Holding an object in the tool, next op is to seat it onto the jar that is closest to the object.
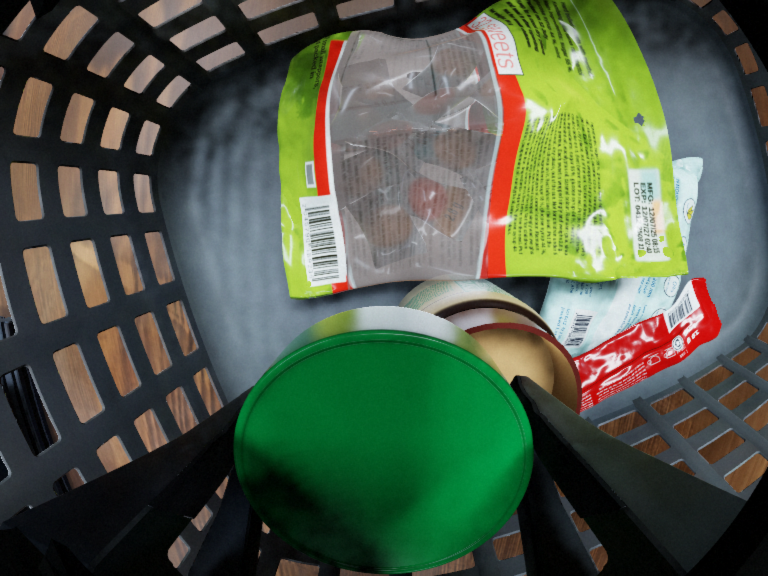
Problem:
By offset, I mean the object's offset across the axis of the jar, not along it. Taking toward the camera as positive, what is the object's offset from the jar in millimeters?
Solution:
12.5 mm

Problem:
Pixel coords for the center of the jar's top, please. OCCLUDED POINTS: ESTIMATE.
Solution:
[494, 417]

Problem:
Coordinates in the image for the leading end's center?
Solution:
[384, 431]

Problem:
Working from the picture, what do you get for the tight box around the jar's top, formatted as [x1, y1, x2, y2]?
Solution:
[395, 322, 582, 492]

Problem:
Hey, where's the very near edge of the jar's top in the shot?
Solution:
[475, 325]

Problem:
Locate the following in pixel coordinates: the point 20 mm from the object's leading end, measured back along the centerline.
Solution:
[382, 477]

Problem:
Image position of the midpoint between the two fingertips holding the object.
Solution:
[385, 400]

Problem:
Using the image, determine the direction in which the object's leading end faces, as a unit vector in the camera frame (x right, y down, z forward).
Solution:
[0.03, -0.14, 0.99]

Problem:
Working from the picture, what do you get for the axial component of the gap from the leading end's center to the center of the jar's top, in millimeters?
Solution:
13.6 mm

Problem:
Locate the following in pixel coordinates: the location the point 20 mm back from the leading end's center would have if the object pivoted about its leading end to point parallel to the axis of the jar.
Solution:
[383, 479]

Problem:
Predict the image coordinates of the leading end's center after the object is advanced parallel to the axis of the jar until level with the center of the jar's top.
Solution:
[385, 407]
